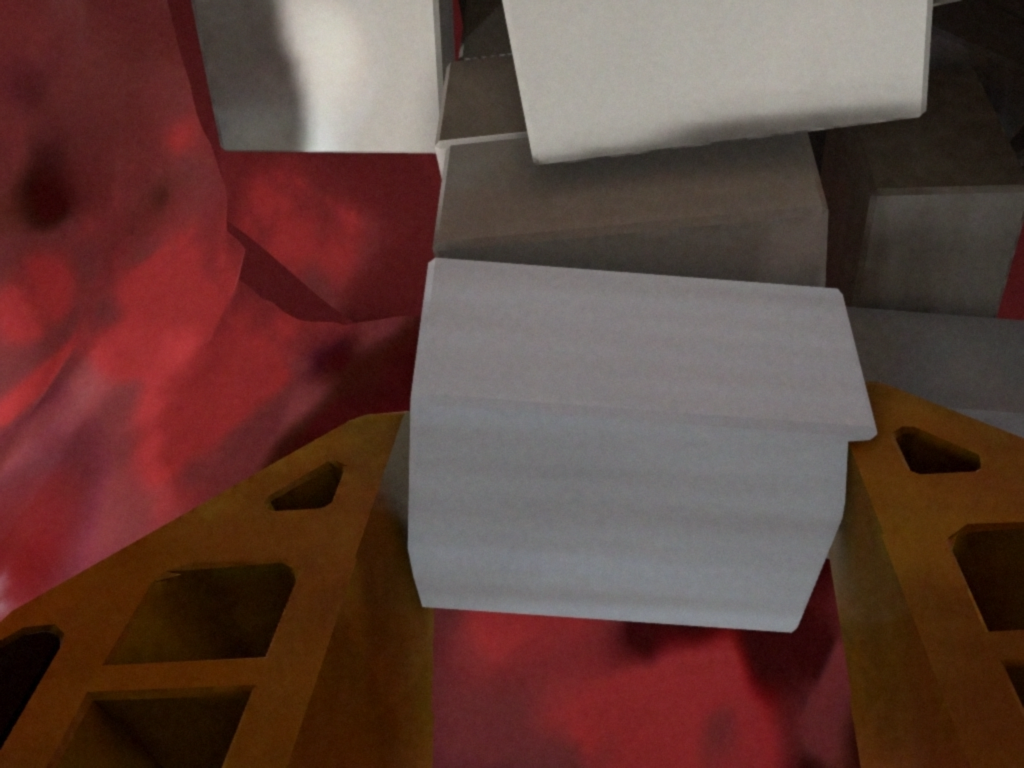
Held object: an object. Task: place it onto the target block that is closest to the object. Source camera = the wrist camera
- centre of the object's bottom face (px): (616, 381)
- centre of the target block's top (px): (637, 341)
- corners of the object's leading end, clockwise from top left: (429, 252), (843, 284), (773, 490), (422, 464)
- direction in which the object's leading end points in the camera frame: [0.03, -0.70, 0.72]
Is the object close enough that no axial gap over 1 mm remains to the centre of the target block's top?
no
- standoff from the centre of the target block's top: 0.59 cm
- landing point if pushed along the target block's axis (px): (614, 340)
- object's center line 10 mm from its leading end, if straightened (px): (619, 460)
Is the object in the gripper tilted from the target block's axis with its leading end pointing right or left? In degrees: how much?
0 degrees
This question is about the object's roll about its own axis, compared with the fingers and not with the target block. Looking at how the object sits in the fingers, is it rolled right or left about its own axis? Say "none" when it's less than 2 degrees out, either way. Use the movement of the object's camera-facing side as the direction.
right
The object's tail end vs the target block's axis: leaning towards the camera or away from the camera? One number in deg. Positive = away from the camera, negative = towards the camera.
1
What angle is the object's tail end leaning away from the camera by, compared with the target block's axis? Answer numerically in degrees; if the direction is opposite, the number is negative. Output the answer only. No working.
1
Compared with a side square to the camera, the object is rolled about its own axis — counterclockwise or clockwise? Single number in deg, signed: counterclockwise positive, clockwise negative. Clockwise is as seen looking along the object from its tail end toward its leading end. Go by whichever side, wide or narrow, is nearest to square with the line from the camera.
-9
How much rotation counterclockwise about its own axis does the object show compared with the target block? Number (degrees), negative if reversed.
-12
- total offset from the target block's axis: 0.22 cm
